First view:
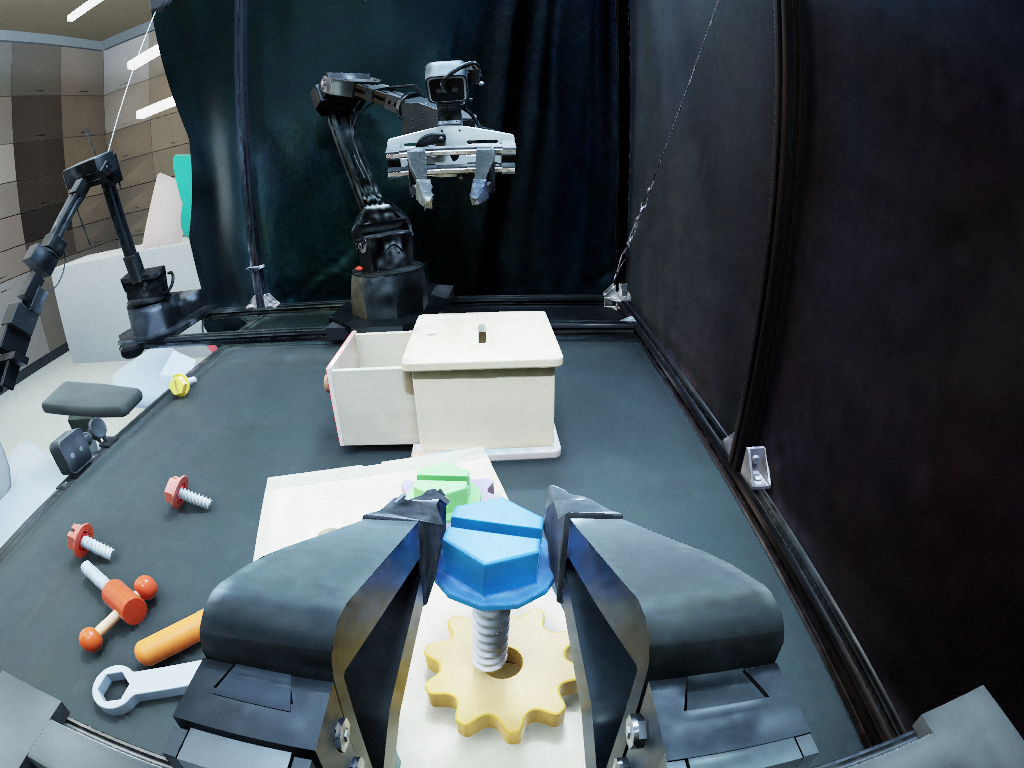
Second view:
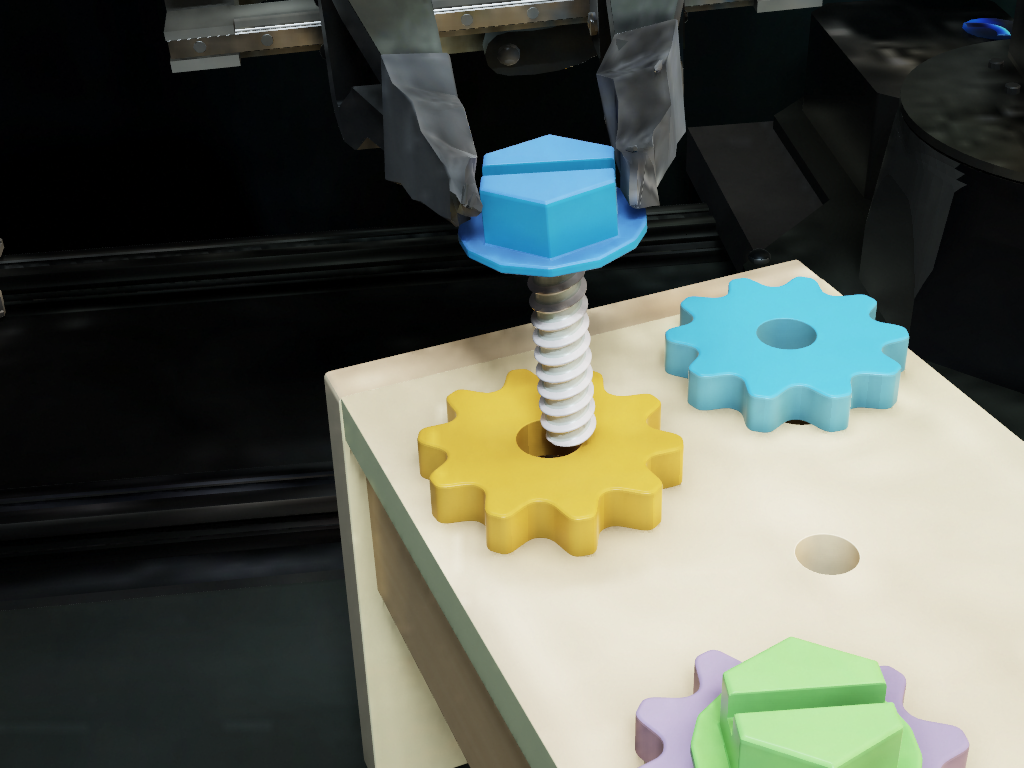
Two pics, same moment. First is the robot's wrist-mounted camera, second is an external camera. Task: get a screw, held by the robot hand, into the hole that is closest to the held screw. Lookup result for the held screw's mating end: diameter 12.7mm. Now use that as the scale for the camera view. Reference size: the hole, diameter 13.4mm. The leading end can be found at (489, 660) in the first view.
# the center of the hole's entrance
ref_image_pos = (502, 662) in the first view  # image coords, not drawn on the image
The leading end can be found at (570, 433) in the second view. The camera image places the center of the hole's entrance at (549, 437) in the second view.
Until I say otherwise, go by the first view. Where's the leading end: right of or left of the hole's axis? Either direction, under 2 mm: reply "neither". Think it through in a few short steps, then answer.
Leading end at (489, 660), hole at (502, 662)
Gap along the axis ≈ 0.9 mm
Pushed straight in, it lands at (489, 661)
Its miss has a component of 12.5 px left
Scale that way ≈ 3.04 px/mm
Offset = 12.5 / 3.04 = 4.1 mm
Answer: Left
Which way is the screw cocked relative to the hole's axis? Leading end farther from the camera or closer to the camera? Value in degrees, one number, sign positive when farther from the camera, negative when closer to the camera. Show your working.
If it were straight, the screw would be seen about 34° from end-on
It's seen about 35° from end-on
Its top leans 35 - 34 = 1° farther from the camera, so its leading end points closer to the camera
Answer: -1
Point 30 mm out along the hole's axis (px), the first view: (499, 606)
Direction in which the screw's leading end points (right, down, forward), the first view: [-0.05, 0.91, 0.40]
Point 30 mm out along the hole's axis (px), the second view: (546, 309)
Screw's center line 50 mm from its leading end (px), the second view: (552, 214)
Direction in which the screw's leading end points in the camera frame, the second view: [0.09, 0.82, 0.57]
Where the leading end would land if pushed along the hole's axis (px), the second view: (570, 436)
